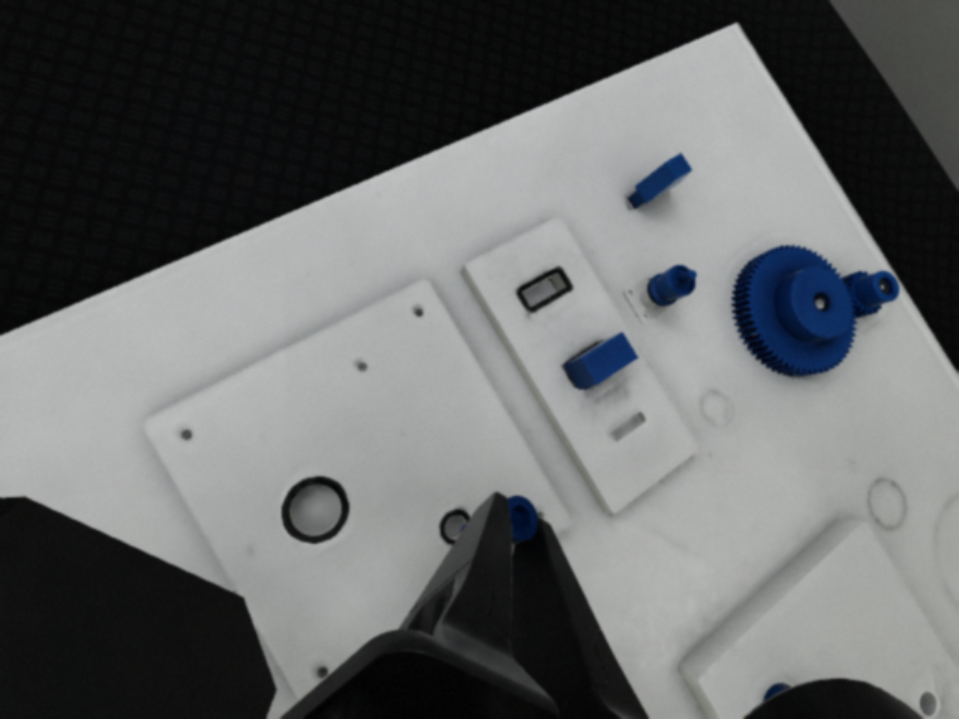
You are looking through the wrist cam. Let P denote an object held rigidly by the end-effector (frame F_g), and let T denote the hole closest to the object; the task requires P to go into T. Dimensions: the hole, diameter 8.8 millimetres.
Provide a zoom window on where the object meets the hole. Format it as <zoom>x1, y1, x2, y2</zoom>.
<zoom>390, 470, 540, 620</zoom>
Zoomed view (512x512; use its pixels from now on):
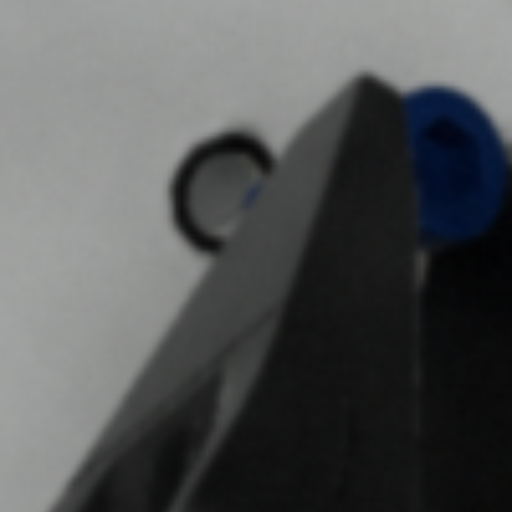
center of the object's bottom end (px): (278, 220)
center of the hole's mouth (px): (228, 195)
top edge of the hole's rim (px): (228, 151)
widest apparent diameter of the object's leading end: 90 px
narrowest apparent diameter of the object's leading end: 72 px
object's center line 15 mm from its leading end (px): (365, 190)
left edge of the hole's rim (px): (186, 196)
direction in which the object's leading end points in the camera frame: [-0.52, 0.42, 0.74]
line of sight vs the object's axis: 32°
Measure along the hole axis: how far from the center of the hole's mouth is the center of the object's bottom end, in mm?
Hard to tell from nearly end-on: about 20 to 41 mm. A look from the side would help.
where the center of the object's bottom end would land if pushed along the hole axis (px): (228, 192)
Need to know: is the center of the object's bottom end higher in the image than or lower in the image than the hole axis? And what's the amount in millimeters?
0 mm
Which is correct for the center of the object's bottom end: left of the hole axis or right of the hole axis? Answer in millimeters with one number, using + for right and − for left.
0
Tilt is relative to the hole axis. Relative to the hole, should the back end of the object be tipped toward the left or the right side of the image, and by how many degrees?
Toward the left side, 18 degrees
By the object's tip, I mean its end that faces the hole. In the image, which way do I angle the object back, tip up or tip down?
Tip up
